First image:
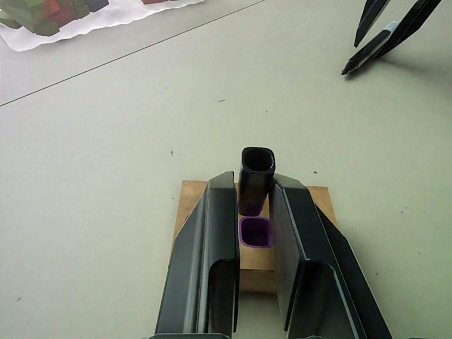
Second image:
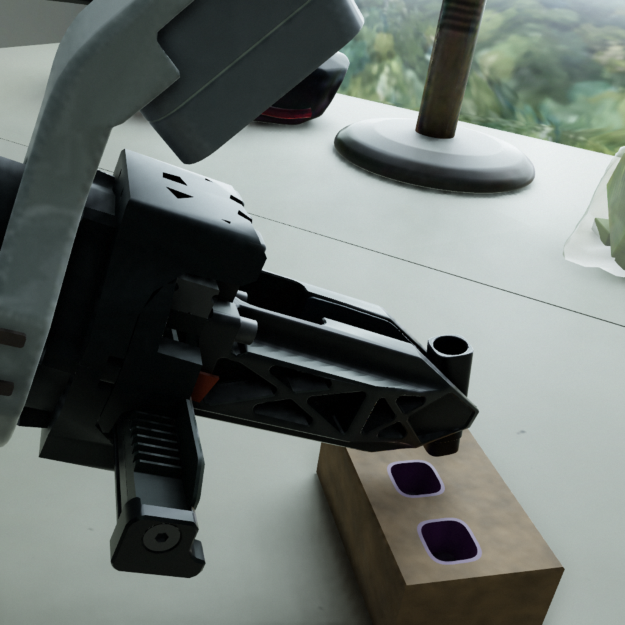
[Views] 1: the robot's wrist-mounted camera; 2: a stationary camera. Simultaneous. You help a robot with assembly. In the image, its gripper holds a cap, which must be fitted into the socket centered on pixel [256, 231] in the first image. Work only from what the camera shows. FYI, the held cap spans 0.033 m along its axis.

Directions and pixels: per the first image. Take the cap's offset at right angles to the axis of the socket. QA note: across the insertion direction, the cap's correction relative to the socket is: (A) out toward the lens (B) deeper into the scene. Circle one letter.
A

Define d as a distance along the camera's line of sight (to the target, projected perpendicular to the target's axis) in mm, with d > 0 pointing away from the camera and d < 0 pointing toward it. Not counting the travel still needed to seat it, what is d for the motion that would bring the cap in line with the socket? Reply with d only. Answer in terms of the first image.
-6.1

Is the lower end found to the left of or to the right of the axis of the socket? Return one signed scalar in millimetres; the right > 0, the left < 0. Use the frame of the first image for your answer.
-5.4

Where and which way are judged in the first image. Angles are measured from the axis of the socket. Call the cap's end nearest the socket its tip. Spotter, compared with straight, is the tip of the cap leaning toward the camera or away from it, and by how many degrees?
Away from the camera, 7°

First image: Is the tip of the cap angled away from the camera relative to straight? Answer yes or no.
yes

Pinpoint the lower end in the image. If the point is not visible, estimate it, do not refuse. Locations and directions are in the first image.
(248, 206)

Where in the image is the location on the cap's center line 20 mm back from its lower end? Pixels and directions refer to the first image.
(254, 181)

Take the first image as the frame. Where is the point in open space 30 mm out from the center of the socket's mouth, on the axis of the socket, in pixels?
(267, 188)

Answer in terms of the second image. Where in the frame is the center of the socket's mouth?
(415, 478)

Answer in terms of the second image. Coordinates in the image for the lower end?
(439, 445)

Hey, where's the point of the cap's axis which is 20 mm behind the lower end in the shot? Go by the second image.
(446, 386)

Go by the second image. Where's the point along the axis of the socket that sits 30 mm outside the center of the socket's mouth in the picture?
(438, 388)

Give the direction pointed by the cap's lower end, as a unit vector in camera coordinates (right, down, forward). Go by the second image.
[0.00, 0.87, 0.49]

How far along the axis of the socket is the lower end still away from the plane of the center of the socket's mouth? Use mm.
7.7 mm

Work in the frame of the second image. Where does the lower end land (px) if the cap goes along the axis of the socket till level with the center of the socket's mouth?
(433, 467)

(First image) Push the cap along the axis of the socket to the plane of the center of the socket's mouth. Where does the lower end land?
(246, 216)

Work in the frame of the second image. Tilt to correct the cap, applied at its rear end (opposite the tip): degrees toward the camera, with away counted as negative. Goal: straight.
-3°

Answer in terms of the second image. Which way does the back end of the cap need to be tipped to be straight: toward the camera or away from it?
The back end needs to be tipped away from the camera.
